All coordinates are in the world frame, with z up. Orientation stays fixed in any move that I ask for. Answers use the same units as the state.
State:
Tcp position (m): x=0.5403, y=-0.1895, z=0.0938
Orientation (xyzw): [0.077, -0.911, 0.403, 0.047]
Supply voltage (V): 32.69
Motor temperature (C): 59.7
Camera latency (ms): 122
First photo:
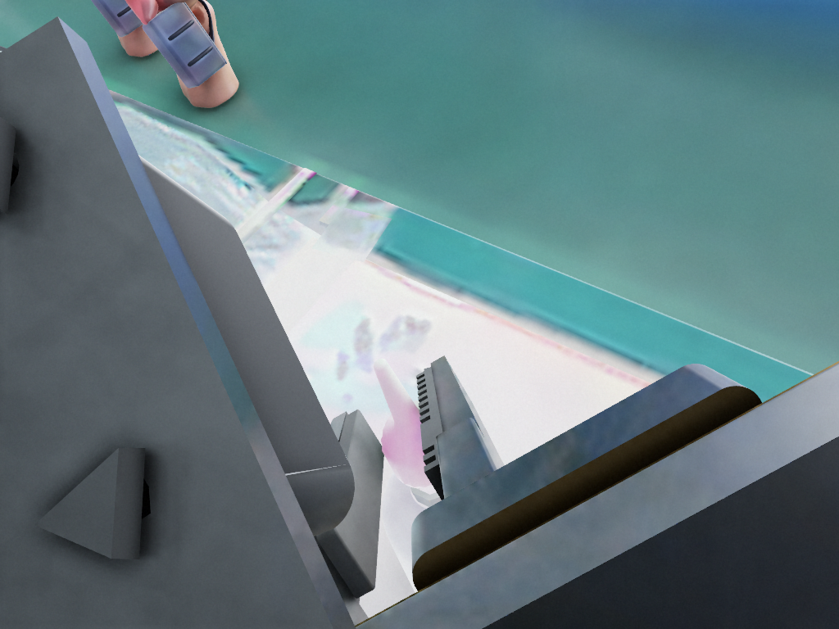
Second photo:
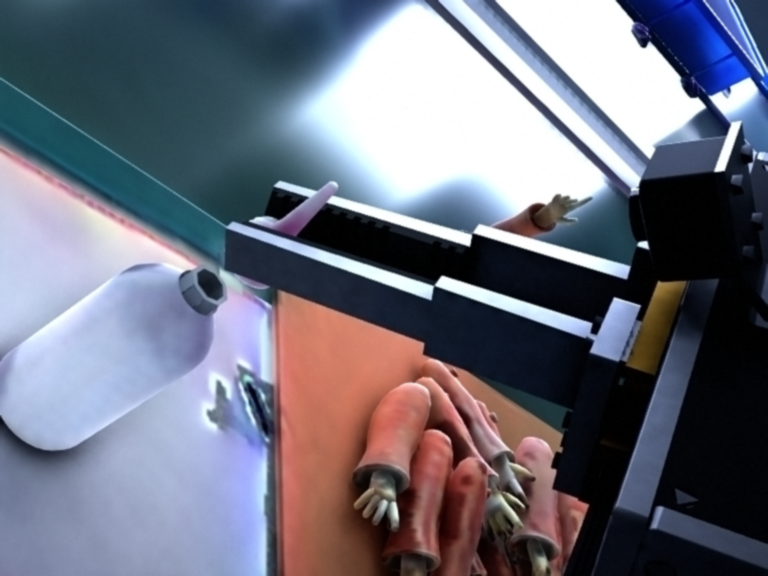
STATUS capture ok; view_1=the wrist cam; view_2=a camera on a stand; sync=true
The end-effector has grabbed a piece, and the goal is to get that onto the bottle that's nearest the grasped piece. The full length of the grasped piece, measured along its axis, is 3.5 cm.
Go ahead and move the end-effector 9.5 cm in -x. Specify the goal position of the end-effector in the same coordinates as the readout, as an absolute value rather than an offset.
x=0.4453, y=-0.1895, z=0.0938
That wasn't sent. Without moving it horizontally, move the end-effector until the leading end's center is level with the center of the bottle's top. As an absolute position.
x=0.5403, y=-0.1895, z=0.0806
